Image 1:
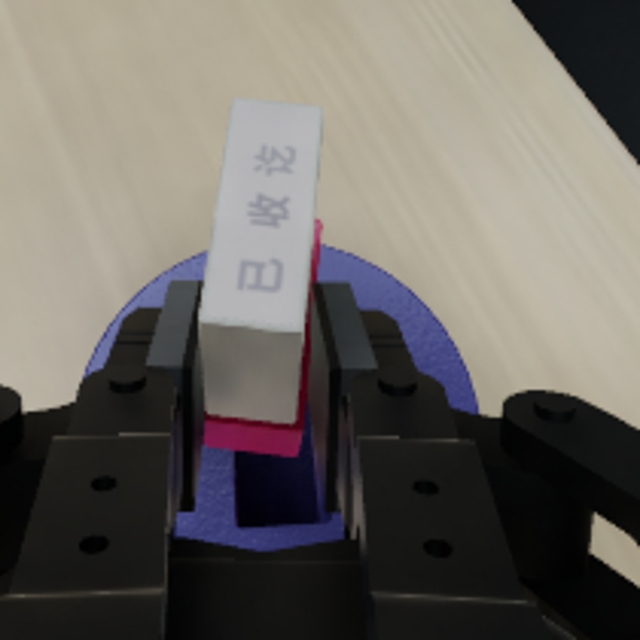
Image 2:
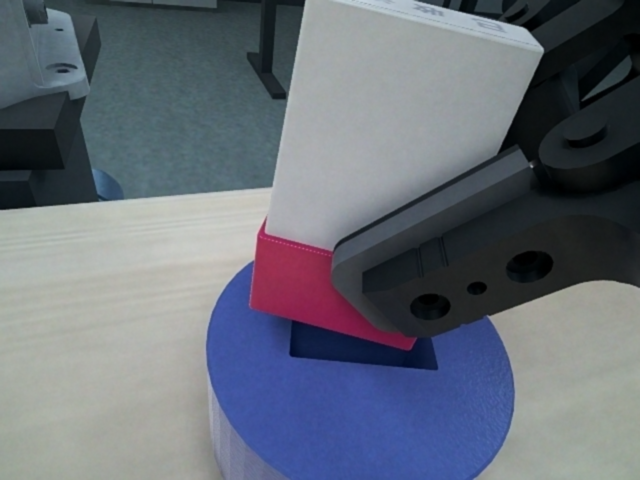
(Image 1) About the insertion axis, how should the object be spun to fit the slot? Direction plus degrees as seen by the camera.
CCW 10°
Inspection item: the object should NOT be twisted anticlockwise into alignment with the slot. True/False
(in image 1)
False
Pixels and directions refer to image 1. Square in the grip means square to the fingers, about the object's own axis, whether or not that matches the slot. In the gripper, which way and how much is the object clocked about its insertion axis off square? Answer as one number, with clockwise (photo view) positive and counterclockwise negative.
6°
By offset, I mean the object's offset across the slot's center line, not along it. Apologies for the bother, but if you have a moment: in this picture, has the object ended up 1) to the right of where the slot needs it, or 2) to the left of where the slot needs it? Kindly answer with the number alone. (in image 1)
2
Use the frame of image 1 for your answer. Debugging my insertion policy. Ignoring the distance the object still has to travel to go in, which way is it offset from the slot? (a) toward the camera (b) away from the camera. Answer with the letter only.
b
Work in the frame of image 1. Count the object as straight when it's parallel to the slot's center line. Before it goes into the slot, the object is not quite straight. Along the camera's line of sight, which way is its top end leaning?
Toward the camera
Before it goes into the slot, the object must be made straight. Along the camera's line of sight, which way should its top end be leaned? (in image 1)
Away from the camera
